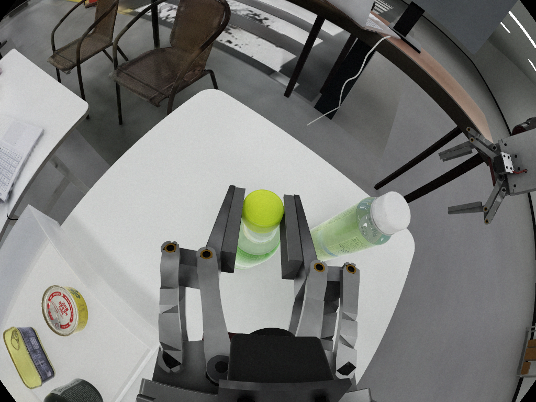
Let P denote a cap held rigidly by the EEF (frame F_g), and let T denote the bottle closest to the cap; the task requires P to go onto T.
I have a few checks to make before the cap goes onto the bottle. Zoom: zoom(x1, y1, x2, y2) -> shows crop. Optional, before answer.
zoom(200, 170, 300, 270)
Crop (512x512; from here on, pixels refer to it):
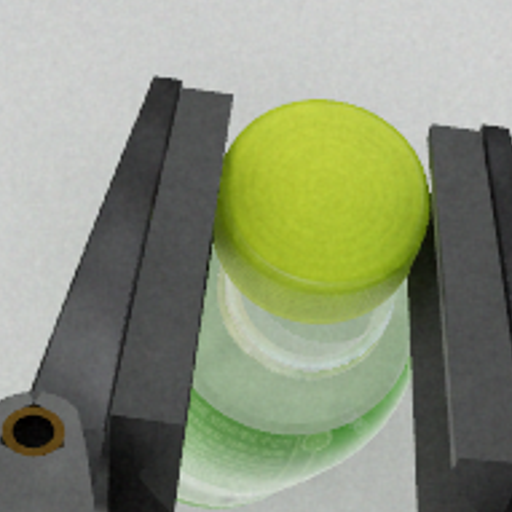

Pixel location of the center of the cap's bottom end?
(315, 226)

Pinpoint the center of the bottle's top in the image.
(326, 266)

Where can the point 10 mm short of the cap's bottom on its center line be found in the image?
(323, 197)

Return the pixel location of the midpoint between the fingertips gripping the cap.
(322, 162)

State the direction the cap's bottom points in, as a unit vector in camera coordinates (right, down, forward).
[-0.14, 0.45, 0.88]

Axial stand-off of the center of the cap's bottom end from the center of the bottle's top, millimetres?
21 mm

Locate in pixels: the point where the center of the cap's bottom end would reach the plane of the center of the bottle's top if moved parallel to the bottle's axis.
(287, 264)

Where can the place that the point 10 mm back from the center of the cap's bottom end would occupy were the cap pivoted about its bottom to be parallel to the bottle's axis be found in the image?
(330, 205)

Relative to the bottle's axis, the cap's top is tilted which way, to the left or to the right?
left

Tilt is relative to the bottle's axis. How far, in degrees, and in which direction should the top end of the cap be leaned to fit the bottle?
6° to the right

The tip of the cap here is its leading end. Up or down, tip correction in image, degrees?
Up 6°

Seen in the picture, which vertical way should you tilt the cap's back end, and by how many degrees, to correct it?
Down, 6°

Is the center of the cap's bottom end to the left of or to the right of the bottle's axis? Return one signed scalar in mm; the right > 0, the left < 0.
-6

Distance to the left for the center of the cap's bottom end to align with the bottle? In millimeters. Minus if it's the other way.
-6
